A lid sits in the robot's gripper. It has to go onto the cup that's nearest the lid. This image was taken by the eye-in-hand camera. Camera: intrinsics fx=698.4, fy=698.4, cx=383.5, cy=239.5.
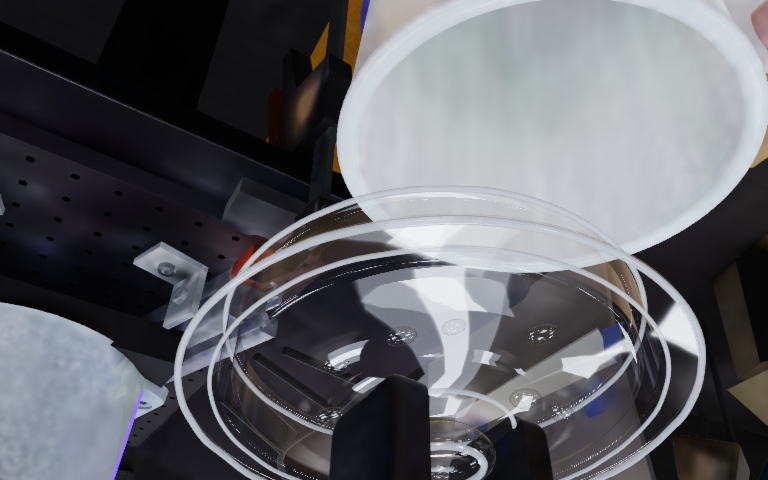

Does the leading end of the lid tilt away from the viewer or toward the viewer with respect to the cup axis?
Away

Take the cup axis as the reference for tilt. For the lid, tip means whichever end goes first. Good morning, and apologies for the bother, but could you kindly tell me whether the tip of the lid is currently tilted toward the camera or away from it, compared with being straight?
Away

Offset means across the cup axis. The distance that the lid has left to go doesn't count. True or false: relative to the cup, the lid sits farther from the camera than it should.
True

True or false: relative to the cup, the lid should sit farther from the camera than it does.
False

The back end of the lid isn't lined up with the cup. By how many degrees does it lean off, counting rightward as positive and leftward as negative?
+4°

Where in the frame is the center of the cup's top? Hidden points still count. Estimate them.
(542, 161)

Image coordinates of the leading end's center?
(432, 340)

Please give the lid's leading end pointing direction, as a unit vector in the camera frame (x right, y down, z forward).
[0.00, -0.71, 0.71]

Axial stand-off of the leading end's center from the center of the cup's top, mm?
38.8 mm

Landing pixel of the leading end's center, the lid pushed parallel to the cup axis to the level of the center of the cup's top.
(434, 190)
